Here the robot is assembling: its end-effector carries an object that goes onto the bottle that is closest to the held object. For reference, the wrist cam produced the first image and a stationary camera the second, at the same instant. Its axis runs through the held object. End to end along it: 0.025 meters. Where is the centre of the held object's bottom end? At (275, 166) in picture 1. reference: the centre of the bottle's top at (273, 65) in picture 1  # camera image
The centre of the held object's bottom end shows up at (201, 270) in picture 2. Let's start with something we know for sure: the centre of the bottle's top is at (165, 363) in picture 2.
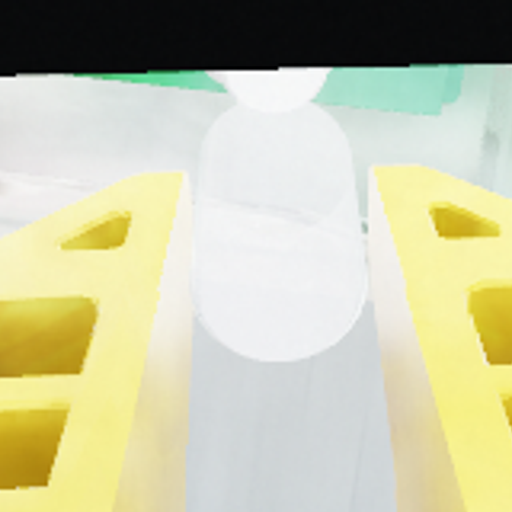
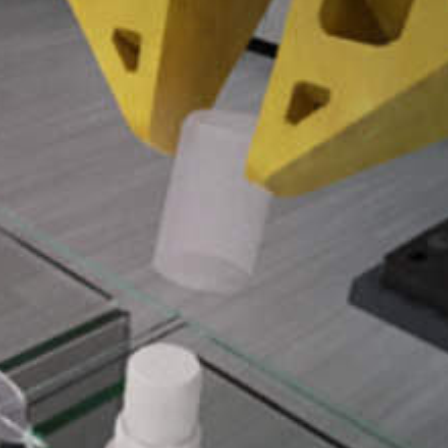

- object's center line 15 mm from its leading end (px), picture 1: (277, 236)
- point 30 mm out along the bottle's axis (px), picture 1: (276, 131)
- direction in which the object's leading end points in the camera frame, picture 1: [-0.03, -0.28, 0.96]
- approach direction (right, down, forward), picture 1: [-0.02, -0.12, 0.99]
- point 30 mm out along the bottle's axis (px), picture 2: (185, 203)
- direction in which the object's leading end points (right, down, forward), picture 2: [-0.14, 0.89, 0.43]
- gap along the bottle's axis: 14.9 mm
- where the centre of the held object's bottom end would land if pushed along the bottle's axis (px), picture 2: (191, 343)
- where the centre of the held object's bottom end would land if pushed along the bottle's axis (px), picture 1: (273, 130)
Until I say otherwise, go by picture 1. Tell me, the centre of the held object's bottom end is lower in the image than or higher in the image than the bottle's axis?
lower
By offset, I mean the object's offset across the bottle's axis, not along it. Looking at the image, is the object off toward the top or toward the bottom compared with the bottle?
It's off toward the bottom of the image.
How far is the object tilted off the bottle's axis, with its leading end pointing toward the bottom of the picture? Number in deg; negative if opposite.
-10
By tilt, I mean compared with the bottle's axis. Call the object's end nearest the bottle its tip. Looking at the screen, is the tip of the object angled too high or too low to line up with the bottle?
Too high
